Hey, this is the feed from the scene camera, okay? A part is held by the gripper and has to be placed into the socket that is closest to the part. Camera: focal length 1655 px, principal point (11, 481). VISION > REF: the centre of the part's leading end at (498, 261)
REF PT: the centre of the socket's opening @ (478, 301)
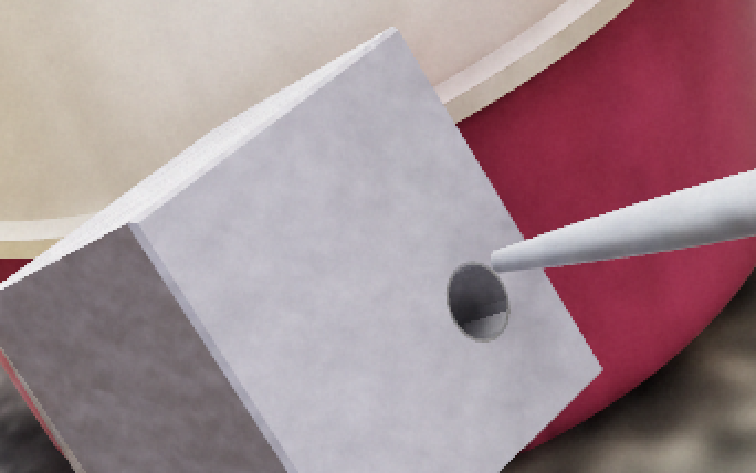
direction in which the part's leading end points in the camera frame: [-0.55, 0.07, 0.83]
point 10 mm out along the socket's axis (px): (549, 278)
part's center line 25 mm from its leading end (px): (719, 211)
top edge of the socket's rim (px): (466, 265)
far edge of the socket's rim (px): (505, 292)
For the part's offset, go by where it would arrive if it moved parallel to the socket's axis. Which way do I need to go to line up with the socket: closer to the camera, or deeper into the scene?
Closer to the camera.
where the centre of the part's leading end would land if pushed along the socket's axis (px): (478, 268)
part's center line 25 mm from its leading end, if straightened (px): (697, 192)
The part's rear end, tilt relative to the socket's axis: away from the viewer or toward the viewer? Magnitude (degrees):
away, 5 deg
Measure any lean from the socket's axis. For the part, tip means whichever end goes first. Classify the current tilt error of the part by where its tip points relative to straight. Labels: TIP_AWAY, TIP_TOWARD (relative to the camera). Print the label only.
TIP_TOWARD
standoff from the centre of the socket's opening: 2.9 mm
